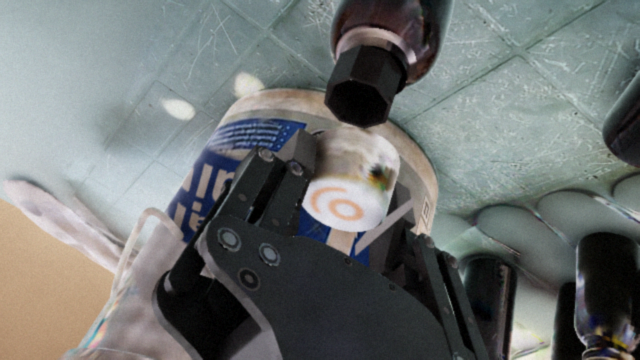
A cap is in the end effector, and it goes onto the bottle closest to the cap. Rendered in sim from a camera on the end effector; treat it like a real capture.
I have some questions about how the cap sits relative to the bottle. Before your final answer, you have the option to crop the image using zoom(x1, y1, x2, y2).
zoom(250, 10, 460, 220)
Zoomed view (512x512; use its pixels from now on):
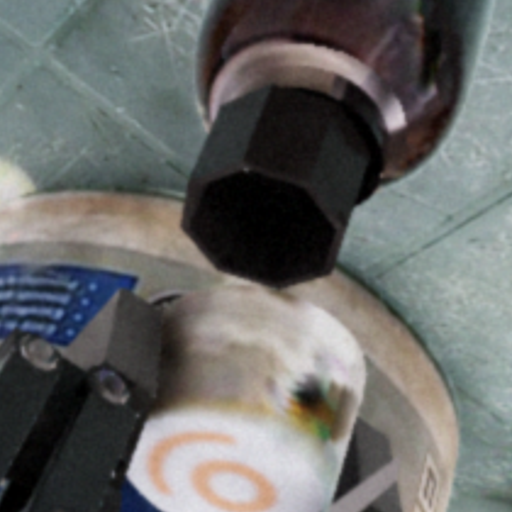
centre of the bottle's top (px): [261, 228]
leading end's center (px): [257, 361]
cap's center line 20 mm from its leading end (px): [223, 474]
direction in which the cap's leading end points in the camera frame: [0.26, -0.78, 0.57]
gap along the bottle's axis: 23.1 mm
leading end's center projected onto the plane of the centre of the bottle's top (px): [296, 247]
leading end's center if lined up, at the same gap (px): [219, 342]
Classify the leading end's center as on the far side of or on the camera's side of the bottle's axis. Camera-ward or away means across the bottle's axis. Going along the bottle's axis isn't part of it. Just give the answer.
far side
